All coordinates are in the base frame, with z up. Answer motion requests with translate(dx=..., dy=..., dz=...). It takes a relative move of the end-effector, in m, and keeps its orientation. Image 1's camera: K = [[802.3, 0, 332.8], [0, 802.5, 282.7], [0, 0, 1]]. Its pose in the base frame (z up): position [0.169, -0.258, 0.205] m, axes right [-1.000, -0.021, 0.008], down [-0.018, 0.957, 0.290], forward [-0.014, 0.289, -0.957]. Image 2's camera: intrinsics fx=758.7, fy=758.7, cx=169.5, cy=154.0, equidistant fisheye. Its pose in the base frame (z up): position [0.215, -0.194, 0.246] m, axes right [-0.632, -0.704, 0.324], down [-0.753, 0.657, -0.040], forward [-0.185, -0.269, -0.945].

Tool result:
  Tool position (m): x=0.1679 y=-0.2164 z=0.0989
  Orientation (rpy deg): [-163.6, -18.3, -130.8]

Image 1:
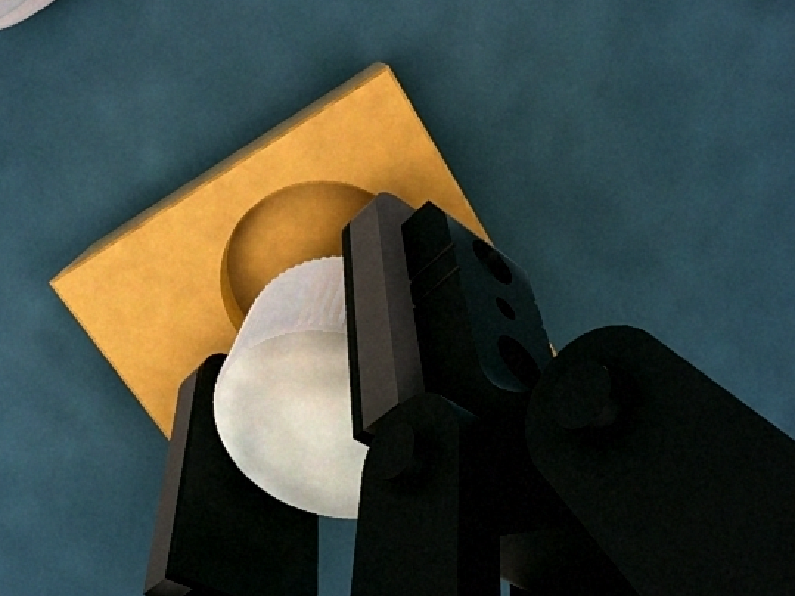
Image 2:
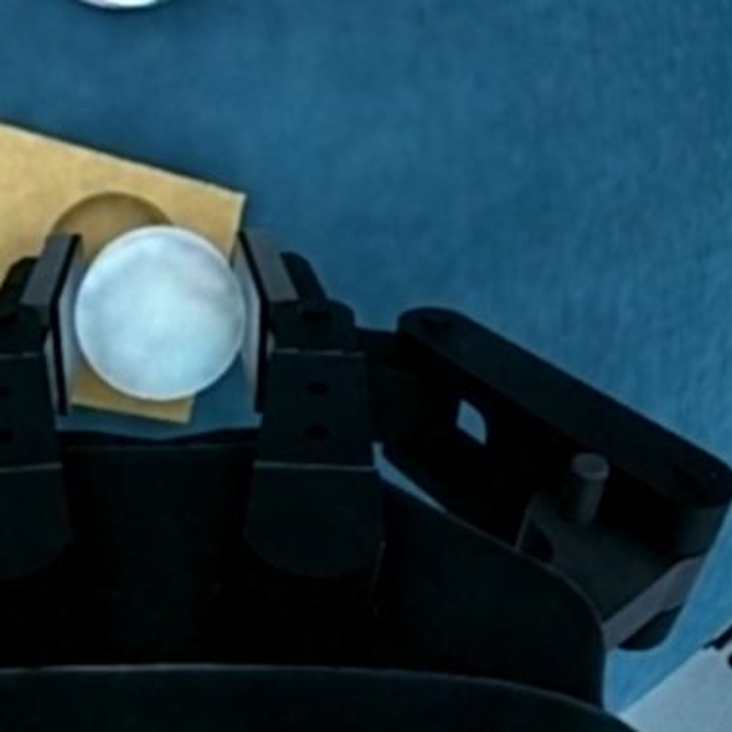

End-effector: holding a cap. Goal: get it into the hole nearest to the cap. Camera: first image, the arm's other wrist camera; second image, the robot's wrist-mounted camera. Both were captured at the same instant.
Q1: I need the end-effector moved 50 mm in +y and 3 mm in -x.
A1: translate(dx=-0.0030, dy=0.0500, dz=0.0000)
